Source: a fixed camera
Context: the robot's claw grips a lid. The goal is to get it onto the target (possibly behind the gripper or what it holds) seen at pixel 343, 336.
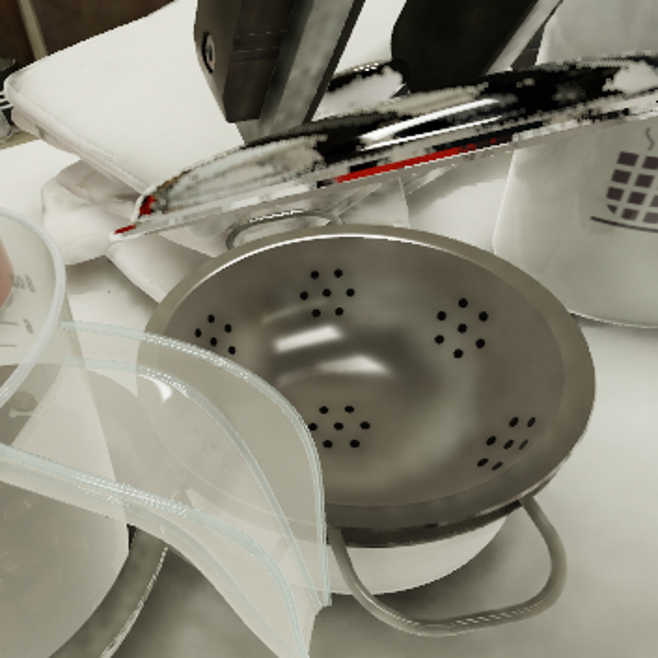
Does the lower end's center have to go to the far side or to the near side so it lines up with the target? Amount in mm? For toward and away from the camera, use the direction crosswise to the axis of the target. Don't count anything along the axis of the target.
Far side, 3 mm

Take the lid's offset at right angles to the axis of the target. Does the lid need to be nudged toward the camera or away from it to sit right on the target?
Away from it

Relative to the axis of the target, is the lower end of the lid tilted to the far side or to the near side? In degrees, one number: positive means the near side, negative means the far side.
28

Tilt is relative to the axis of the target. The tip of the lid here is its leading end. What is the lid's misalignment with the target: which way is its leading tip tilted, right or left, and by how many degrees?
Right, 12 degrees

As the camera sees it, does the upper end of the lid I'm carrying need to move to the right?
Yes
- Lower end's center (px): (371, 181)
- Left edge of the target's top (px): (143, 326)
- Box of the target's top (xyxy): [134, 223, 597, 530]
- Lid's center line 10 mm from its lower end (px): (363, 124)
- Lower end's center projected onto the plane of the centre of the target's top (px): (358, 346)
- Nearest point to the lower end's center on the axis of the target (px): (351, 174)
